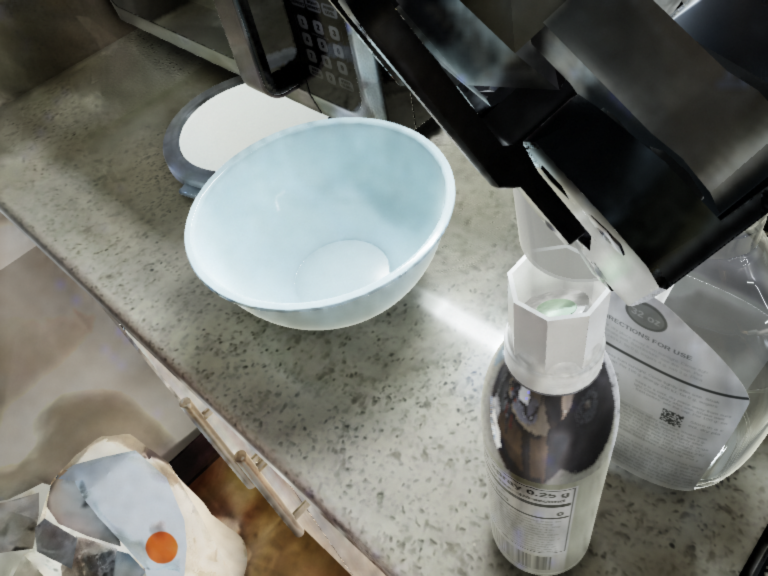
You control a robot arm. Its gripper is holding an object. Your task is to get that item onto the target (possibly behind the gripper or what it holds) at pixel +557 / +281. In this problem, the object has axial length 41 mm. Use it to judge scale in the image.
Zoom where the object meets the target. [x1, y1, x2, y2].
[420, 140, 680, 400]
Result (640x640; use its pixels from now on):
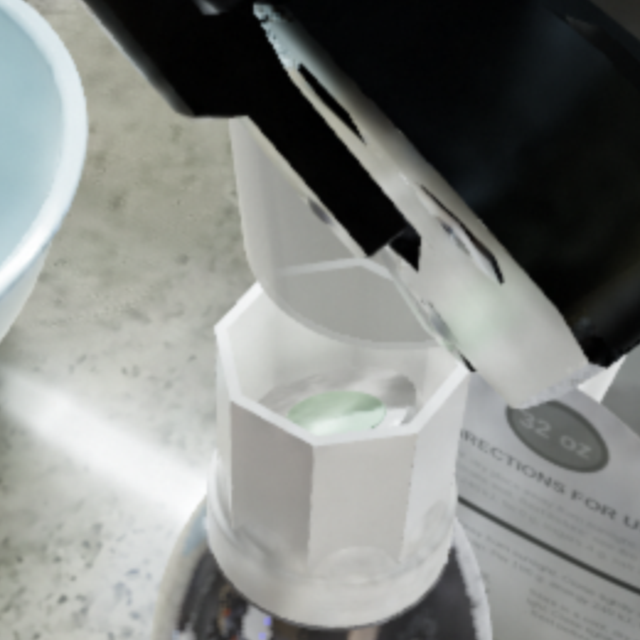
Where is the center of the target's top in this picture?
(339, 347)
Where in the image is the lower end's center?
(402, 218)
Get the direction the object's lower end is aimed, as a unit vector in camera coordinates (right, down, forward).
[0.28, 0.53, 0.80]
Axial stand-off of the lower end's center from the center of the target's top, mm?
15 mm
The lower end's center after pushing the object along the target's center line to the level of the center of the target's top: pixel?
(393, 304)
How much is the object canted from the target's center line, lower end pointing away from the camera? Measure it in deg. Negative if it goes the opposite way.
8
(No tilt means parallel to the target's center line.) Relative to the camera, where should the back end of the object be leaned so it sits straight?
Away from the camera
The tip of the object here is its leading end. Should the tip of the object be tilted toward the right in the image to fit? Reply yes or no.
no
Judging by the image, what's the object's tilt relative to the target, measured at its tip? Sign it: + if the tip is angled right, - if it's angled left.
5°
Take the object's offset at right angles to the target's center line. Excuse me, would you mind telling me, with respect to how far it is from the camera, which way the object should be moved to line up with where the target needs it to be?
Nearer the camera
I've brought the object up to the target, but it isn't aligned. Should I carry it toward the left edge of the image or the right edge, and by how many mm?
The left edge, 6 mm
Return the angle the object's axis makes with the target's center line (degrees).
9°
